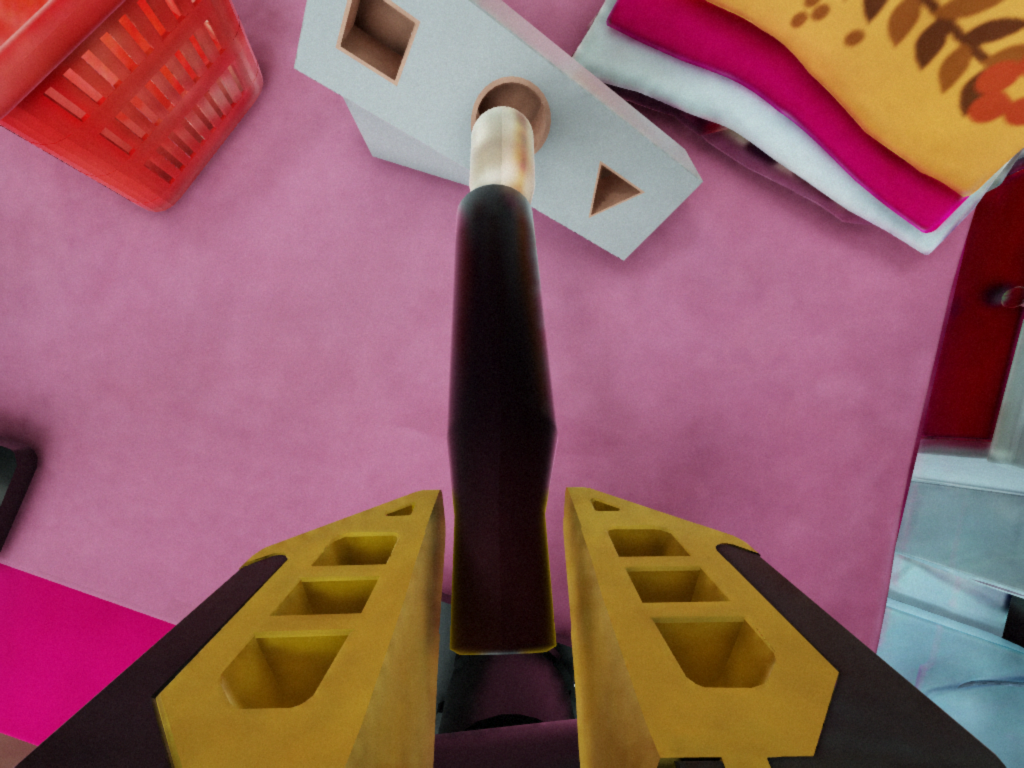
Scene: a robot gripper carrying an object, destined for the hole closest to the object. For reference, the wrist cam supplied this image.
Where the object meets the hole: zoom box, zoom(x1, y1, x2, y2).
zoom(330, 10, 630, 310)
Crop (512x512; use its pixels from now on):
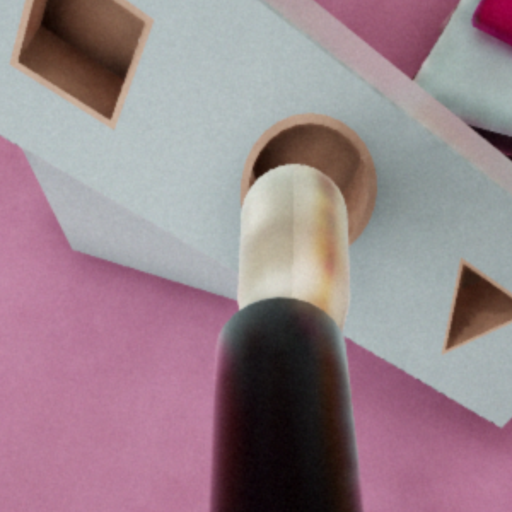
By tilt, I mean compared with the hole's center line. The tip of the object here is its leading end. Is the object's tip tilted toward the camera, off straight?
Yes.
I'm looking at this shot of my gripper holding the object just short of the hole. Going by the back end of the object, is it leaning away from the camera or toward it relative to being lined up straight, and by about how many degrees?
Away from the camera, 1.7°
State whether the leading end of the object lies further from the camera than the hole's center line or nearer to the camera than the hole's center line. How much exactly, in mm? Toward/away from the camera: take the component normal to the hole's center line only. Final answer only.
Nearer, 1.7 mm
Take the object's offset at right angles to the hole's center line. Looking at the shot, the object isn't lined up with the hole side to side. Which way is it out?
Left
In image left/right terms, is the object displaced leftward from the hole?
Yes
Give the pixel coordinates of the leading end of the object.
[293, 218]
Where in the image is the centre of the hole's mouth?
[308, 194]
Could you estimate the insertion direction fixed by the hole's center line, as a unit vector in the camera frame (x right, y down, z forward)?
[-0.03, -0.80, 0.60]
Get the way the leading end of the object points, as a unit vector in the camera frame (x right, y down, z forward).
[-0.04, -0.82, 0.57]
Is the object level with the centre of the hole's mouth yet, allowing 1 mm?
No
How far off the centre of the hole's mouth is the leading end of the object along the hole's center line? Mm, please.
15.7 mm
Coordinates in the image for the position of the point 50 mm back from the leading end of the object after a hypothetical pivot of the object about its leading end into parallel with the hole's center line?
[298, 347]
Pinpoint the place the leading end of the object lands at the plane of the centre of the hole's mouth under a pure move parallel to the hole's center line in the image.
[292, 187]
